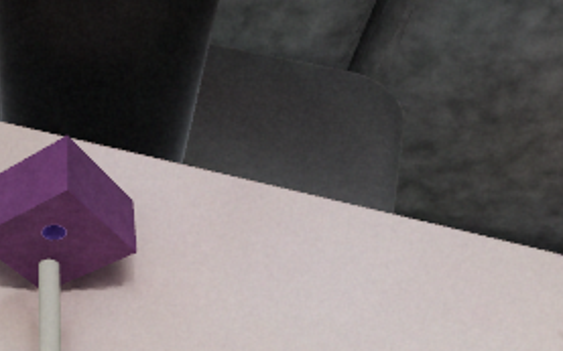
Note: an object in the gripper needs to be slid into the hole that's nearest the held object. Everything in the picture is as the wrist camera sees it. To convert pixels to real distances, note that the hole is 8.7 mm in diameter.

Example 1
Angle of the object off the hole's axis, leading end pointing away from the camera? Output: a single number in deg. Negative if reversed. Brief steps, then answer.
Leading end at [49, 264]
30 mm back along its center line: [49, 333]
If it were straight, that would be at [48, 332]
The difference has a component of 1.0 px away from the camera
At about 1.46 px/mm, that's 1.0 / 1.46 = 0.7 mm
Its back end leans asin(0.7 / 30) = 1° that way, so its leading end points towards the camera
Answer: -1
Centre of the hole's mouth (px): [54, 232]
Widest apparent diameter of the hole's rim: 23 px
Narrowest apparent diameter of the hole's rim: 14 px
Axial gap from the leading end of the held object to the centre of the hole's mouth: 12.9 mm
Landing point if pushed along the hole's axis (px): [49, 237]
